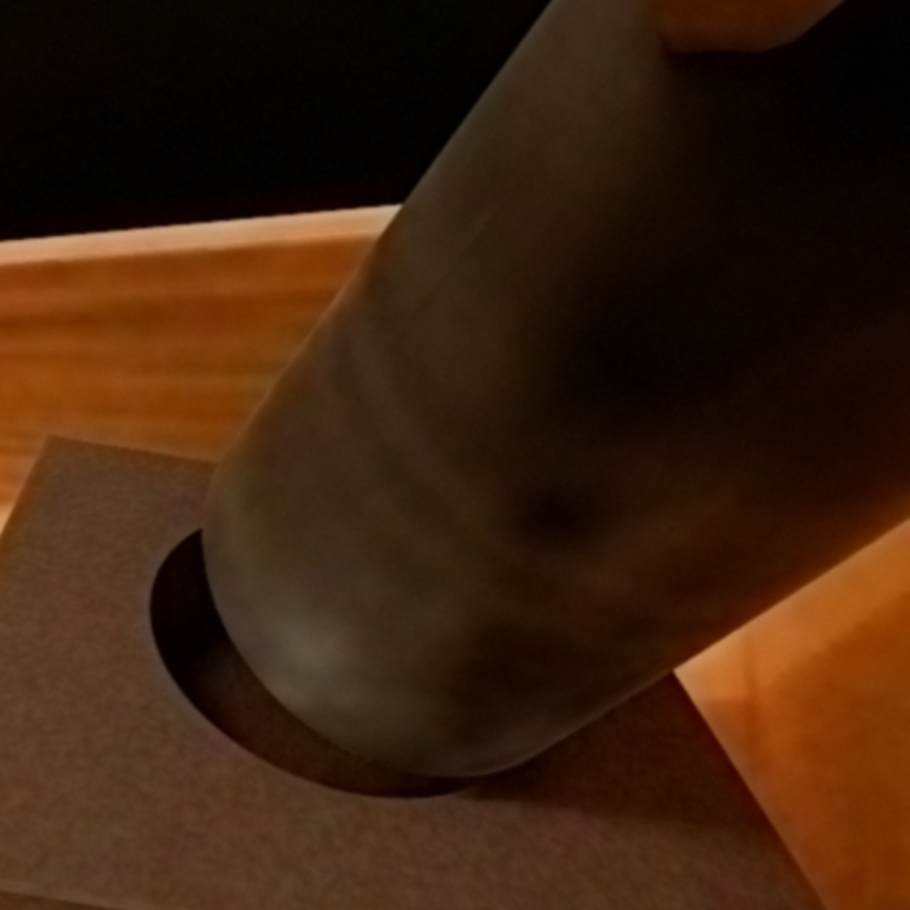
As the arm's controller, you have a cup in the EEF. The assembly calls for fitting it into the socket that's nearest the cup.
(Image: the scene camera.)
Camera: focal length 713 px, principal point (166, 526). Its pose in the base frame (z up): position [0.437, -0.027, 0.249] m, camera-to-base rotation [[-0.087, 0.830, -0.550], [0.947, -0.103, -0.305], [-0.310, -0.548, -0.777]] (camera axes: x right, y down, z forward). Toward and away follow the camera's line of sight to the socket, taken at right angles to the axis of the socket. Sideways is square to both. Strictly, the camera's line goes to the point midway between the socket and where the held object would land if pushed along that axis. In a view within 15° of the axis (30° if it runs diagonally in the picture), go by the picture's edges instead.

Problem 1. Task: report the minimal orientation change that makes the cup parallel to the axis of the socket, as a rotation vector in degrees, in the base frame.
[5, -20, 11]
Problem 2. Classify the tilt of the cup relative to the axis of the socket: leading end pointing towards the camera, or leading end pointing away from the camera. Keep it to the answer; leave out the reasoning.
away
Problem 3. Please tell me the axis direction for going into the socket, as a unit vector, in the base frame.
[0.35, -0.39, -0.85]
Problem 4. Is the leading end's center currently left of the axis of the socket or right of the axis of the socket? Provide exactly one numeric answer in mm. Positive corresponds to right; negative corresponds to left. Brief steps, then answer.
Leading end at (403, 558), socket at (338, 623)
Gap along the axis ≈ 19.9 mm
Pushed straight in, it lands at (370, 636)
Its miss has a component of 33.8 px right
Scale that way ≈ 5.27 px/mm
Offset = 33.8 / 5.27 = 6.4 mm
=> 6.4
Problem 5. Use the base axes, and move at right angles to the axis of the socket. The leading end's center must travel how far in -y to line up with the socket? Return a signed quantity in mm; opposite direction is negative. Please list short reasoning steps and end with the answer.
Move right ≈ -6.4 mm, along [0.38, 0.89, -0.25]
Move away from the camera ≈ -0.1 mm, along [-0.86, 0.23, -0.46]
y: -6.4 × 0.89 + -0.1 × 0.23 = -5.7 mm
=> 5.7
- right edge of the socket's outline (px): (540, 706)
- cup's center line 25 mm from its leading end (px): (481, 483)
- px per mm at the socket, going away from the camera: 3.2
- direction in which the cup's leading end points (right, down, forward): [-0.19, 0.49, 0.85]
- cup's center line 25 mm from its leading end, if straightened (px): (454, 437)
